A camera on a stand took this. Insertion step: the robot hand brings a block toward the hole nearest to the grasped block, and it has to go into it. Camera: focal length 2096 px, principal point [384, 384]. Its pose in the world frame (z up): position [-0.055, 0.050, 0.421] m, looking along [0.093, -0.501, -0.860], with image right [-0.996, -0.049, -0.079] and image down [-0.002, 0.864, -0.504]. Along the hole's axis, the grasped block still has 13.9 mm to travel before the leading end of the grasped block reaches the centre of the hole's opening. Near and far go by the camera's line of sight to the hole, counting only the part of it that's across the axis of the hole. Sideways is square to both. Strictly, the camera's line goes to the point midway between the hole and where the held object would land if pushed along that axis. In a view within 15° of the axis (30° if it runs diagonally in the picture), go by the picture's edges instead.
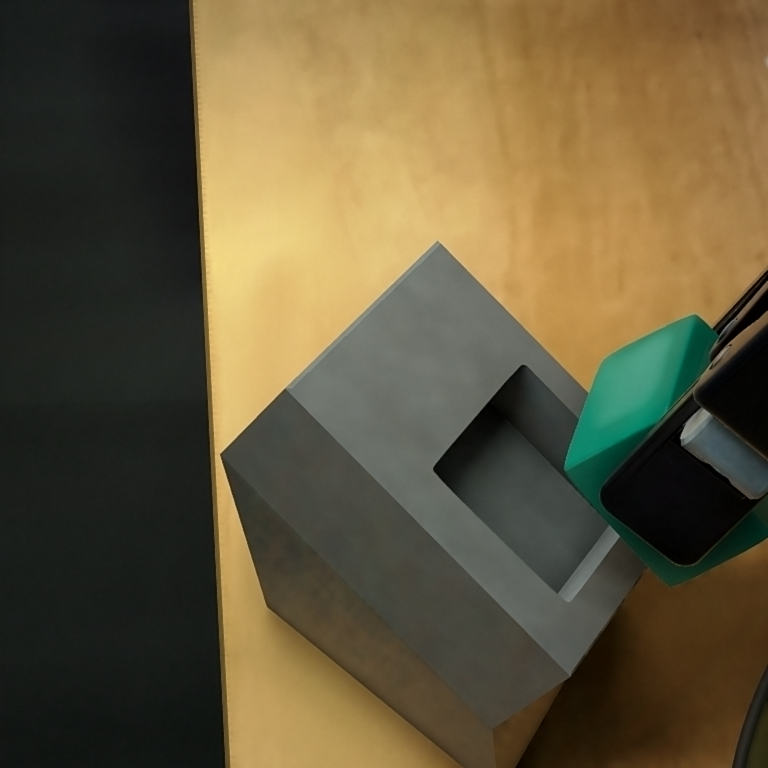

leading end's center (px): [633, 473]
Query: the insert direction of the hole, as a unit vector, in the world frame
[0.57, 0.09, -0.82]
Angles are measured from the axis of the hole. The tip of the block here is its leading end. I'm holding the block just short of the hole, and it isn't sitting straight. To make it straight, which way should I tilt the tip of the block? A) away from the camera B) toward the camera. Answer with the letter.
A
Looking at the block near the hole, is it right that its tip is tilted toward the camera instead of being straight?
Yes
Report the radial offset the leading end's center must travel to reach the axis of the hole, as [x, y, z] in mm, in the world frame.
[9.1, -2.2, 6.1]
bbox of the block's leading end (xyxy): [557, 357, 702, 594]
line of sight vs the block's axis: 59°
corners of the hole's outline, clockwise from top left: [523, 362], [652, 492], [567, 607], [428, 467]
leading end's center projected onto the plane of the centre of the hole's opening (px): [591, 505]
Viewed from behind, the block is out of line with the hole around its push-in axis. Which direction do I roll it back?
Clockwise
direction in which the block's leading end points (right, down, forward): [-0.71, 0.39, 0.58]
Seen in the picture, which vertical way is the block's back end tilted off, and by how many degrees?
Down, 11°
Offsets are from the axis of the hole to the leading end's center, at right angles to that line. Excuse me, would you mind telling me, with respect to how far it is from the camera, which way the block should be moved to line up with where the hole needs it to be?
Nearer the camera
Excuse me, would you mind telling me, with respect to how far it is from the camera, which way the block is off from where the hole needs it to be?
Too far from the camera
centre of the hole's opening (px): [544, 480]
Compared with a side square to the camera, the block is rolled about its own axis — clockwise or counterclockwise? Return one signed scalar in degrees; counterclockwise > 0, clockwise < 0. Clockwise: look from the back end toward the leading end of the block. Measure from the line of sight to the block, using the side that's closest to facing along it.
28
